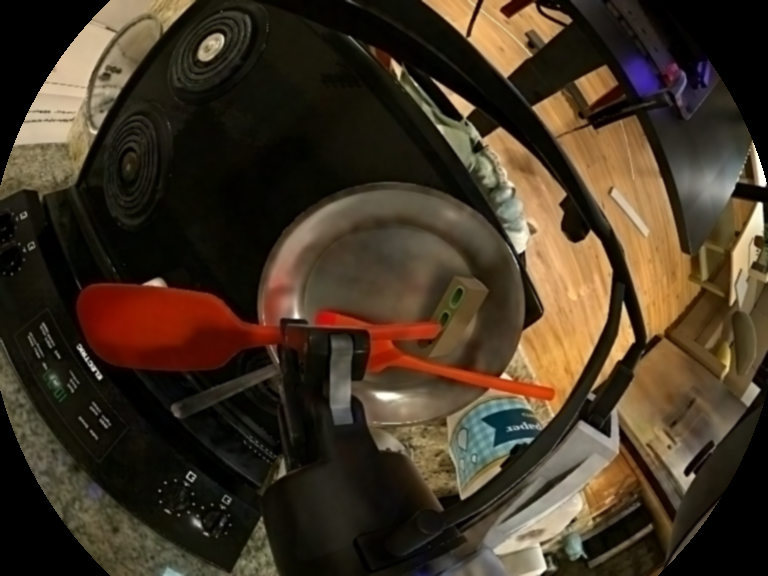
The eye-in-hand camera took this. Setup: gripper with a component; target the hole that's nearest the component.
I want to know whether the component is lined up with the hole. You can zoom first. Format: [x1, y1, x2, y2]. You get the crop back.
[380, 290, 480, 390]
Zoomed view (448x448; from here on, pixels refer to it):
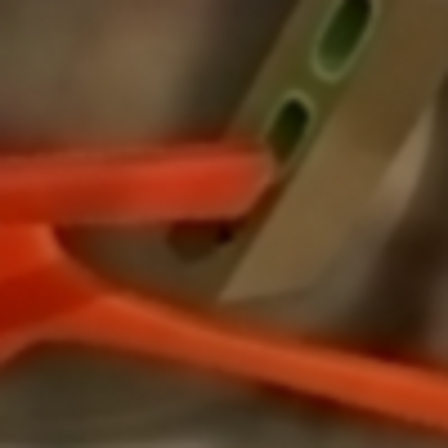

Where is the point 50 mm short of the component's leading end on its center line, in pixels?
(93, 187)

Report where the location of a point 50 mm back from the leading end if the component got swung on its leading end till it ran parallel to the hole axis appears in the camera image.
(104, 187)

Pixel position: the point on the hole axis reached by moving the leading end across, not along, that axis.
(257, 139)

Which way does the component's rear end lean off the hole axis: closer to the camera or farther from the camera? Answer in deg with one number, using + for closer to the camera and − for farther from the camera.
-4

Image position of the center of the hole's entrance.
(282, 138)

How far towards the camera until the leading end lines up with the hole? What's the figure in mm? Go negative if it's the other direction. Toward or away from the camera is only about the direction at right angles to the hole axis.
-1

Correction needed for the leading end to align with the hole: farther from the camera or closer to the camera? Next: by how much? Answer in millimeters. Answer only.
Farther, 1 mm

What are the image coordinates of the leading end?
(260, 177)

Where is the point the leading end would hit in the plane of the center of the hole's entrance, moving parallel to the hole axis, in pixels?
(285, 175)

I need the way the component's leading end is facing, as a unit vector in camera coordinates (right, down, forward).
[0.83, 0.05, 0.55]

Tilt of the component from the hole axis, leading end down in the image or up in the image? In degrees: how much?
0°
